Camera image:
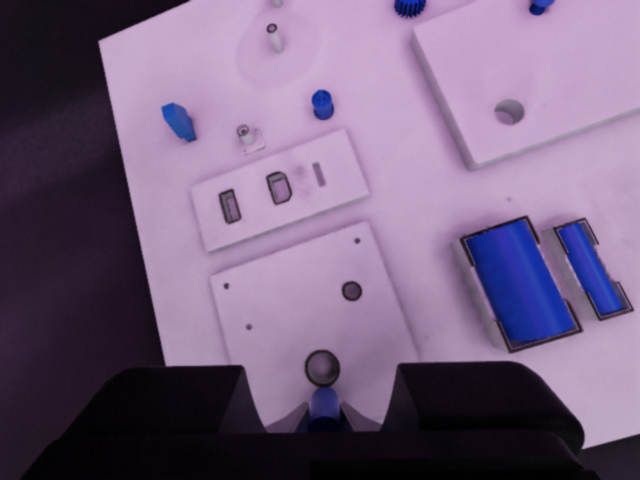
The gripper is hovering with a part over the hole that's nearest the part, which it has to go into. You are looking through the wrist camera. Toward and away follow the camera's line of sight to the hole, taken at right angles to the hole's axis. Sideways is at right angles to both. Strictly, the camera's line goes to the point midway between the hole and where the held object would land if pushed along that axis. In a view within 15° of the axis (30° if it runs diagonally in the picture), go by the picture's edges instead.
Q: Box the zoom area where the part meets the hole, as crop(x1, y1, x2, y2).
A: crop(270, 310, 440, 480)
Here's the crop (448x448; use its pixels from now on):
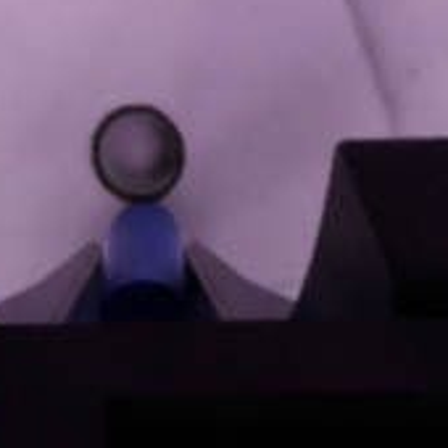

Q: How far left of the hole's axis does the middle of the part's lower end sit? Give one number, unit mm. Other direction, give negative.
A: -8.5

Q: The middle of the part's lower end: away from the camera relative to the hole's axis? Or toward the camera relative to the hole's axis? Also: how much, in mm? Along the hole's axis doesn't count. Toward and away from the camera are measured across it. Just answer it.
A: Away, 14.4 mm

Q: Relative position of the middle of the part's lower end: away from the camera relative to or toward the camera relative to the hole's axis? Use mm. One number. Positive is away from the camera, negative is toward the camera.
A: 14.4

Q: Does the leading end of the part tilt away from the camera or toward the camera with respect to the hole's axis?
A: Away

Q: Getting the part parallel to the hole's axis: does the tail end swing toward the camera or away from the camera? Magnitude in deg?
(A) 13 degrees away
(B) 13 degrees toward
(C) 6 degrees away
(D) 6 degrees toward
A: C

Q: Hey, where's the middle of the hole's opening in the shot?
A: (138, 153)

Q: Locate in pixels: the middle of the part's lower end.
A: (144, 240)

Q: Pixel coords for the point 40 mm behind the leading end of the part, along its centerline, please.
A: (145, 313)

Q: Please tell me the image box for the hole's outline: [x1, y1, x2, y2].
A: [99, 113, 176, 195]

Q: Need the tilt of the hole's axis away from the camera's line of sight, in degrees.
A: 16 degrees

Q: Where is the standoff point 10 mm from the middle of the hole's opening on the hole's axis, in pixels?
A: (131, 165)

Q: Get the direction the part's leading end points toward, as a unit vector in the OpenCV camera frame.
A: [0.01, 0.21, 0.98]

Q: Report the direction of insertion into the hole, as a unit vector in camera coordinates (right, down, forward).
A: [0.14, 0.16, 0.98]

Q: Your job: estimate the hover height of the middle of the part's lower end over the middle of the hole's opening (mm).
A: 4.8 mm

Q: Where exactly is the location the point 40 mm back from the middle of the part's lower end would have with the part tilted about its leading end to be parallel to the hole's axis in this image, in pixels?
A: (114, 327)

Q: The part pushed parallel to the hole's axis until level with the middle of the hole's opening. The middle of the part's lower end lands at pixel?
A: (147, 232)
